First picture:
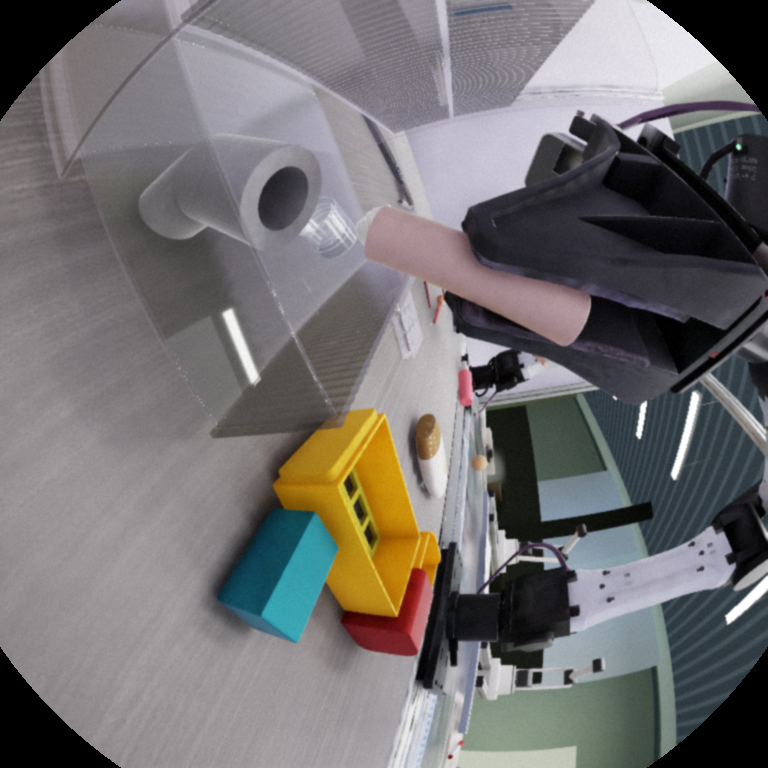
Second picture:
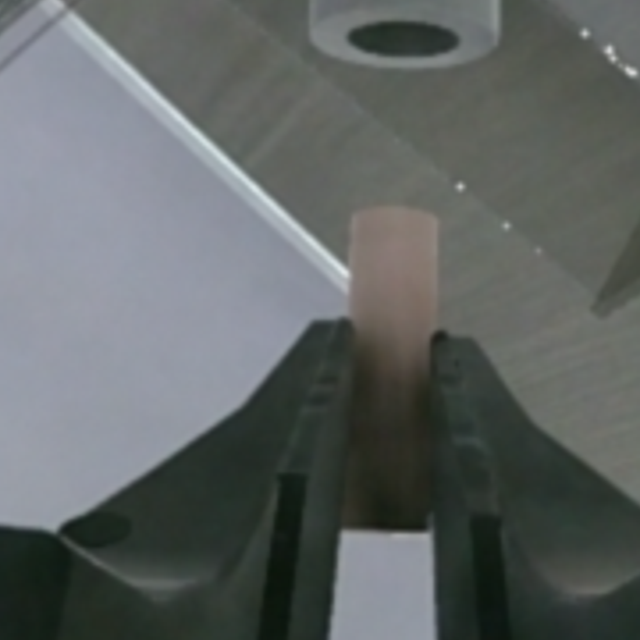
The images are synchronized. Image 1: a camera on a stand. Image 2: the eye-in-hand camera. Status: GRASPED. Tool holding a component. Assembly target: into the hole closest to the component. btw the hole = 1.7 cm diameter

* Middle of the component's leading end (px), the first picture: (378, 232)
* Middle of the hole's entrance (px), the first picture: (284, 199)
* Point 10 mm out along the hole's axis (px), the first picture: (314, 209)
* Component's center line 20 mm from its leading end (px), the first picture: (470, 267)
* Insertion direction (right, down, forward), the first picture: [-0.83, -0.52, 0.18]
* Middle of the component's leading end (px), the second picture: (394, 220)
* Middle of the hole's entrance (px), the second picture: (403, 40)
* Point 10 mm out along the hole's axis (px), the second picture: (401, 105)
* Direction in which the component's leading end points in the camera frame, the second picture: [0.03, -0.96, 0.28]
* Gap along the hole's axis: 27.0 mm
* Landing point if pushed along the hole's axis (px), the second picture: (400, 39)
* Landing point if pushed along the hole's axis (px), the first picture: (285, 197)

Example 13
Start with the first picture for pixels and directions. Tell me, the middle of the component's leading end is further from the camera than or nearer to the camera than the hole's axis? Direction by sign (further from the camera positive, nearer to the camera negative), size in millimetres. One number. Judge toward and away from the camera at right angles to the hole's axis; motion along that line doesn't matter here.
0.0

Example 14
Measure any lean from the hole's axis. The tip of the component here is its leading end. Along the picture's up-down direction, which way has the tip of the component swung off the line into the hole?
Downward

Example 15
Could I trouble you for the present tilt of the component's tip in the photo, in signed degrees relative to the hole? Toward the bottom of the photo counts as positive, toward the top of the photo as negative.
+5°

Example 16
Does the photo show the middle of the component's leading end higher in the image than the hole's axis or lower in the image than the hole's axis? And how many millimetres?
0.5 mm higher

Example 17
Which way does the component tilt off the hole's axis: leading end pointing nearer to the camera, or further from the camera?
Nearer
